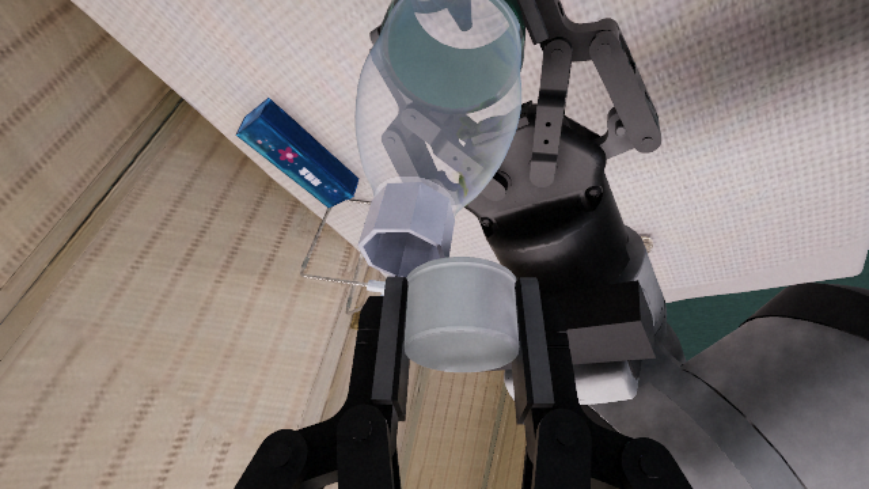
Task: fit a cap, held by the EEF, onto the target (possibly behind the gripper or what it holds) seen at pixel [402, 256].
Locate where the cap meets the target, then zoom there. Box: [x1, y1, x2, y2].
[270, 80, 640, 450]
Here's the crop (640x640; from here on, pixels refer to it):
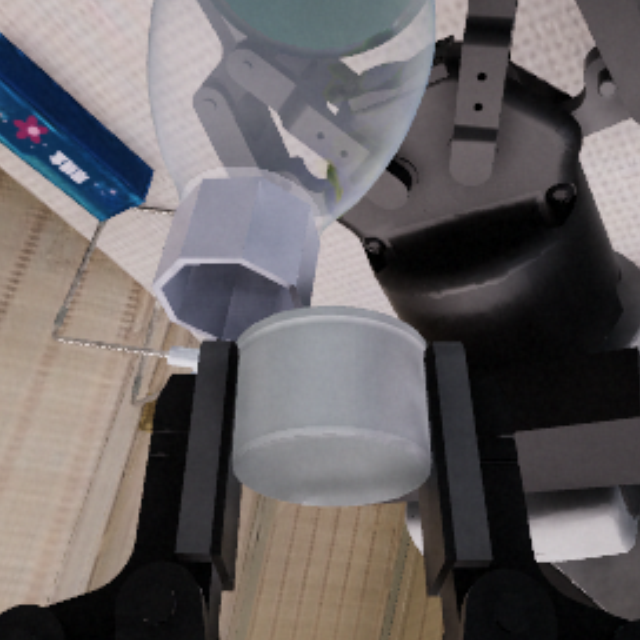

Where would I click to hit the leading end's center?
[330, 357]

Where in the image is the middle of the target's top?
[229, 305]

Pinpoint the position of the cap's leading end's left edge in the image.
[233, 350]

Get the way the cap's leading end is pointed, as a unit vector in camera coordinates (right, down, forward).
[0.03, -0.82, 0.56]

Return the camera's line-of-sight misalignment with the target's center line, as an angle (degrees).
57 degrees

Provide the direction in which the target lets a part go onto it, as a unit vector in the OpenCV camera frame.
[0.15, -0.80, 0.58]

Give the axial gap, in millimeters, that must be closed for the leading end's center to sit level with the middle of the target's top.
3 mm

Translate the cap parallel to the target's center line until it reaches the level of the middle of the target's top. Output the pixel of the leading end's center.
[332, 344]

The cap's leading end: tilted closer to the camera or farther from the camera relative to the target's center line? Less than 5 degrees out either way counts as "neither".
neither

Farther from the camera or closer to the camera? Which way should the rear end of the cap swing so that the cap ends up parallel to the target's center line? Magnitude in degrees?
closer, 1 degree

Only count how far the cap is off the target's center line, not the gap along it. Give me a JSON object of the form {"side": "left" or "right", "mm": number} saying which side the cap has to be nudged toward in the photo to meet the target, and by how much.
{"side": "left", "mm": 19}

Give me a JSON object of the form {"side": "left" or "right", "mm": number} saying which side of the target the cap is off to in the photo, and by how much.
{"side": "right", "mm": 19}

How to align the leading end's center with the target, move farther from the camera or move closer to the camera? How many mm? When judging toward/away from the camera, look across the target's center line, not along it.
closer, 7 mm

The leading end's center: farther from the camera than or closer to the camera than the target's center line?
farther

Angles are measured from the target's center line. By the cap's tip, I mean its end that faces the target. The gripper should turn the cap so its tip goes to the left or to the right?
So the tip goes to the right.

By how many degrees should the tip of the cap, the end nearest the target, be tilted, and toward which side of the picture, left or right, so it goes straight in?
7° to the right
